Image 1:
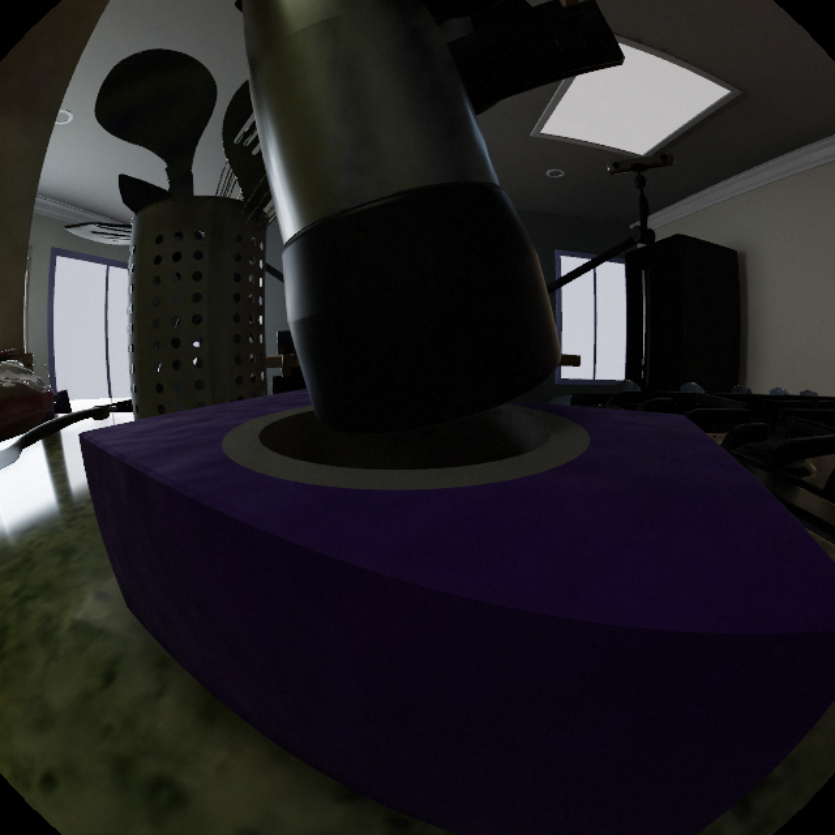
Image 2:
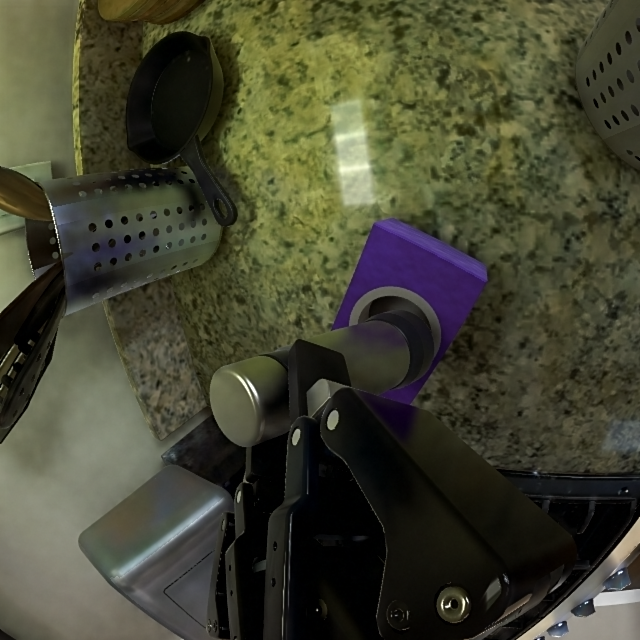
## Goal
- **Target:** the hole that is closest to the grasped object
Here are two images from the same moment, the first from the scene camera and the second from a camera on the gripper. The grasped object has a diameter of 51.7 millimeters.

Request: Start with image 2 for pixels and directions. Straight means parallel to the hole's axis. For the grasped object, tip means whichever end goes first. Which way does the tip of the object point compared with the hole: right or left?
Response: Right
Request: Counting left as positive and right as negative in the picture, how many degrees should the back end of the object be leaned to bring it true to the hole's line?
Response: -12°
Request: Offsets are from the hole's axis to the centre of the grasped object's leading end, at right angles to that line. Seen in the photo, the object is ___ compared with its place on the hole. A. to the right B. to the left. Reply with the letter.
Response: A
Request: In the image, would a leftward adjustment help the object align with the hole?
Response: Yes
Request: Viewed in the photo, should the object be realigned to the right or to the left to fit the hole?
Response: Left
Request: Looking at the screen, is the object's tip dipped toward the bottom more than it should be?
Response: Yes
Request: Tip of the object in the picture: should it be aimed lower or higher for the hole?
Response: higher
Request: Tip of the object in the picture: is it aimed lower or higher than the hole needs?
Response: lower
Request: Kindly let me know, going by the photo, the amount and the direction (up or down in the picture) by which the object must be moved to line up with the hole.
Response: Up, 5.6 mm
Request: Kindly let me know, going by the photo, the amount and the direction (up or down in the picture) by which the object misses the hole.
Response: Down, 5.6 mm
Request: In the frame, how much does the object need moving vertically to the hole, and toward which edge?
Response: 5.6 mm, toward the top edge
